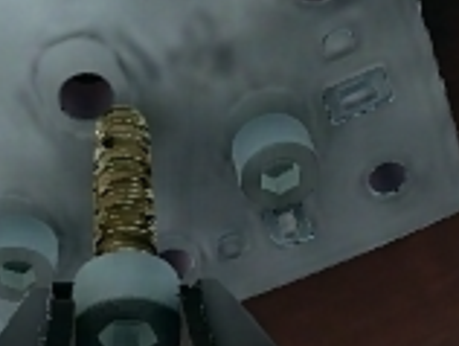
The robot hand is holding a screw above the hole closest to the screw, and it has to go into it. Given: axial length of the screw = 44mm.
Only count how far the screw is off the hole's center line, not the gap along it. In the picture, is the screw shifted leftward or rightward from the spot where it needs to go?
It's shifted rightward.
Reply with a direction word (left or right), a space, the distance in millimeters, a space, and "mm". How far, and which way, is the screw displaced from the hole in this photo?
right 5 mm
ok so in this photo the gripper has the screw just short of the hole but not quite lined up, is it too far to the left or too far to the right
too far to the right
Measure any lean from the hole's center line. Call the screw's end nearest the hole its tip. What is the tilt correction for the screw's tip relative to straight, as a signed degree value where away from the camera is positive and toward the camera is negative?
+2.0°
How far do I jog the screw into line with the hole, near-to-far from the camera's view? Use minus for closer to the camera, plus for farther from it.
-3 mm
